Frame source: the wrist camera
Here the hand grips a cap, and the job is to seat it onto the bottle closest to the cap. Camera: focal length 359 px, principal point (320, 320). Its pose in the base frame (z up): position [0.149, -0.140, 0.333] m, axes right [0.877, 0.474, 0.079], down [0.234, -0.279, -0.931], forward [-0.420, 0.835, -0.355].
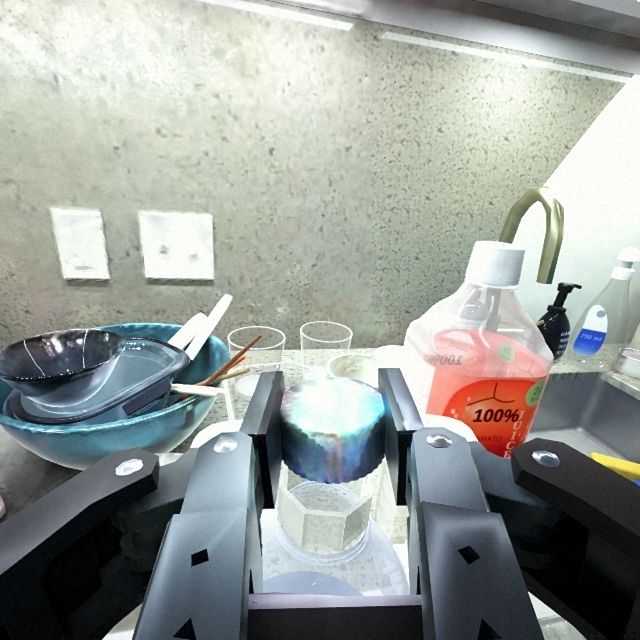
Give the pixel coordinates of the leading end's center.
(332, 444)
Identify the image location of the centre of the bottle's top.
(326, 476)
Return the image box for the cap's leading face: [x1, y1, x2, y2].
[279, 414, 385, 485]
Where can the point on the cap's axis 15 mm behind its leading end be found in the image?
(331, 403)
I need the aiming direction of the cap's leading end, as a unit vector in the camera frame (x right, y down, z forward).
[0.03, 0.95, 0.32]
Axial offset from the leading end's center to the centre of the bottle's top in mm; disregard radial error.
3.4 mm
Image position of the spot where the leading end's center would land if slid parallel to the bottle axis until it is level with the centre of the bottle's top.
(331, 453)
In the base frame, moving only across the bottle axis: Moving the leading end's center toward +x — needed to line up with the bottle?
Yes
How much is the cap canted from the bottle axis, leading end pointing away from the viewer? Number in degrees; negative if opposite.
-1
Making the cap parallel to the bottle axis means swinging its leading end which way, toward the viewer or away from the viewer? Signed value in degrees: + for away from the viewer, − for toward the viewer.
1
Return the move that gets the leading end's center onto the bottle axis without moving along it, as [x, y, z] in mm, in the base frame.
[3.2, -9.7, 0.0]
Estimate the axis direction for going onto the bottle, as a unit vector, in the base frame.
[0.00, 0.00, -1.00]
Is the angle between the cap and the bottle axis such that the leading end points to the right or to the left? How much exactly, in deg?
Right, 6 deg
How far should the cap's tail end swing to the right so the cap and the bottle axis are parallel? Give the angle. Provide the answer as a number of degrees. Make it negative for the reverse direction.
6
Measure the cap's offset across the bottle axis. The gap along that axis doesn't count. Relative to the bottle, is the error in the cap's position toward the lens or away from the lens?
Away from the lens
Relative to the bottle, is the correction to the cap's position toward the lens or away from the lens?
Toward the lens
